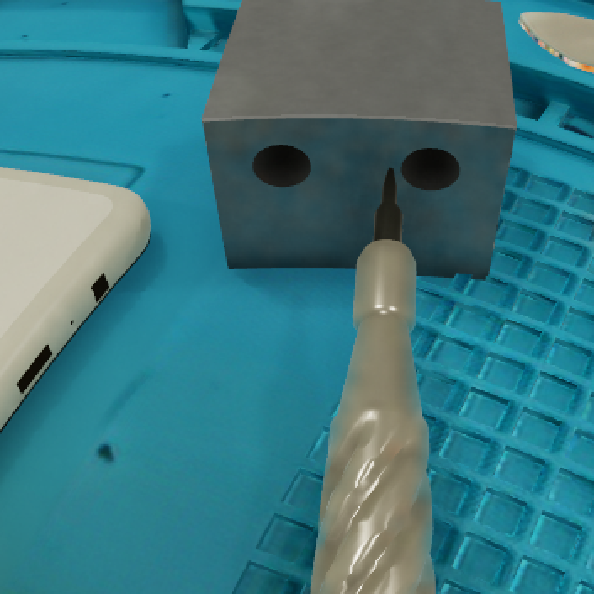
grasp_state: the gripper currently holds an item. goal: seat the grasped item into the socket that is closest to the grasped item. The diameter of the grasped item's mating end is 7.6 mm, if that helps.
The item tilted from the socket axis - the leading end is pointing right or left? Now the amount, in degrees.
0.2° left

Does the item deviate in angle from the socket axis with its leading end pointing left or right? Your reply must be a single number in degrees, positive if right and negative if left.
-0.2

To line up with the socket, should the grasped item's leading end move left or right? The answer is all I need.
Right

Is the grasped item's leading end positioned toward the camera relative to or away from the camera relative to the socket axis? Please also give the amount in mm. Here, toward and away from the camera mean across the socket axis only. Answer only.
2.1 mm toward

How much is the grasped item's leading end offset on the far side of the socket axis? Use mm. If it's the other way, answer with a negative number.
-2.1

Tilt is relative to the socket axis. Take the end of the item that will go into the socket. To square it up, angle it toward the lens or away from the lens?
Away from the lens

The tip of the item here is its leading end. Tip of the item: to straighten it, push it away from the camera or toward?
Away

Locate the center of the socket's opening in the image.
(430, 169)

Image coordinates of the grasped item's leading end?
(390, 169)

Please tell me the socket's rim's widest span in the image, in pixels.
59

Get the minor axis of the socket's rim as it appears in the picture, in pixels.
42

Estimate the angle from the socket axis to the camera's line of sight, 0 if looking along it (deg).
37.7

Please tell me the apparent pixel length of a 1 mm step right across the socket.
7.0

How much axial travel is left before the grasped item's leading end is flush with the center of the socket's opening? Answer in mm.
3.0 mm

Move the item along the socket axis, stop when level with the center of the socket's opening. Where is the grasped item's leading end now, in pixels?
(391, 157)

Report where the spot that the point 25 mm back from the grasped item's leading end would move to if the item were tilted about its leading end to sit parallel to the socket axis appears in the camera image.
(384, 286)
